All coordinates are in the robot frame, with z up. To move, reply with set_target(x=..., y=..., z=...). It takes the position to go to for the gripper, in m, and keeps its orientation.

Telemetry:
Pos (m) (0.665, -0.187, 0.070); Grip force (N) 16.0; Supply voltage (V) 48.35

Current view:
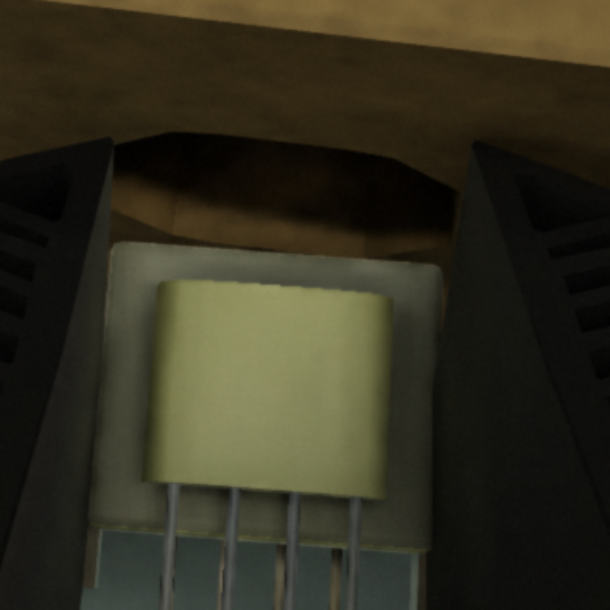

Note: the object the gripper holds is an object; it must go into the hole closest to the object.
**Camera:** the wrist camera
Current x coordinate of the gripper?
0.665

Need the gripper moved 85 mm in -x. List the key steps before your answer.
Now at (0.665, -0.187, 0.070)
Move by (-0.085, 0.000, 0.000)
x: 0.665 - 0.085 = 0.580
y: -0.187 + 0.000 = -0.187
z: 0.070 + 0.000 = 0.070
So: set_target(x=0.580, y=-0.187, z=0.070)
